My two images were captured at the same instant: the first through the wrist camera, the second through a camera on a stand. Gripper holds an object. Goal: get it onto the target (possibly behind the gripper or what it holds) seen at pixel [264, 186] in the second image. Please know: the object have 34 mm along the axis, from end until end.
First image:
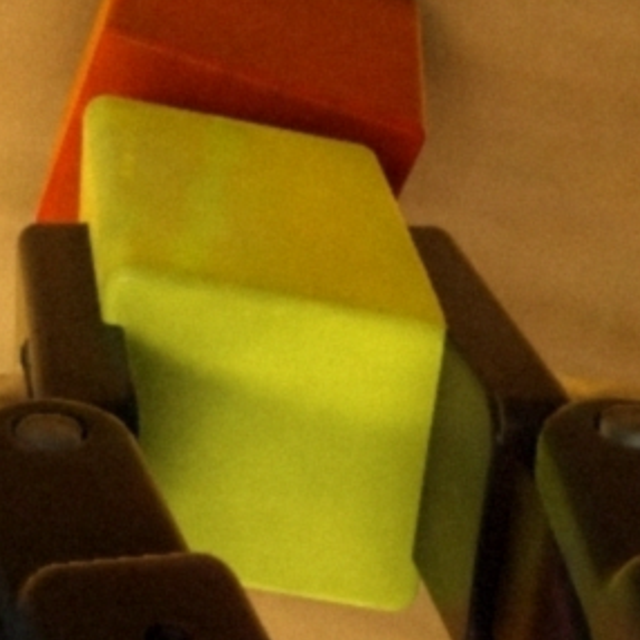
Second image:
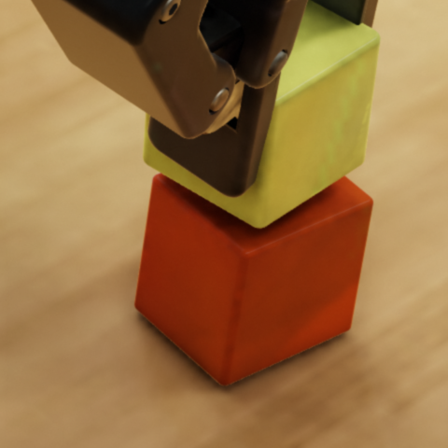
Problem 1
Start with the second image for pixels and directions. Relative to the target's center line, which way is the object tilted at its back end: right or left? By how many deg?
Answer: Left, 3°
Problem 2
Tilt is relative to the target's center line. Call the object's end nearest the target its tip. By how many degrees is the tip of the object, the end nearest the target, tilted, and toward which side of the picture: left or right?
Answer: 3° to the right
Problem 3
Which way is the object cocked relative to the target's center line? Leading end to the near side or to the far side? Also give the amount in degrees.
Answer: Far side, 10°
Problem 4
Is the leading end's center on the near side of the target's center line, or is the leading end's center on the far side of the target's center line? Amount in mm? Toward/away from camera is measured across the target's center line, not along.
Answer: Far side, 0.6 mm
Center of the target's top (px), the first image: (217, 198)
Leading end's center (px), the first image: (220, 248)
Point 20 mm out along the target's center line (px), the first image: (203, 307)
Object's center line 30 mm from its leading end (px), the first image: (264, 423)
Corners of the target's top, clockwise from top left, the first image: (104, 22), (432, 133), (321, 362), (19, 257)
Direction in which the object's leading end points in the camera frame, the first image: [0.02, -0.44, 0.90]
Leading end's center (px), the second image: (253, 161)
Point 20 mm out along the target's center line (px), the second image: (278, 101)
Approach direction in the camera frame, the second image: [-0.16, 0.80, 0.58]
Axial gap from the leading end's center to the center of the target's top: 5.0 mm
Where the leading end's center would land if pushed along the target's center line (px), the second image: (250, 182)
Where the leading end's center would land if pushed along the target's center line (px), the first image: (223, 222)
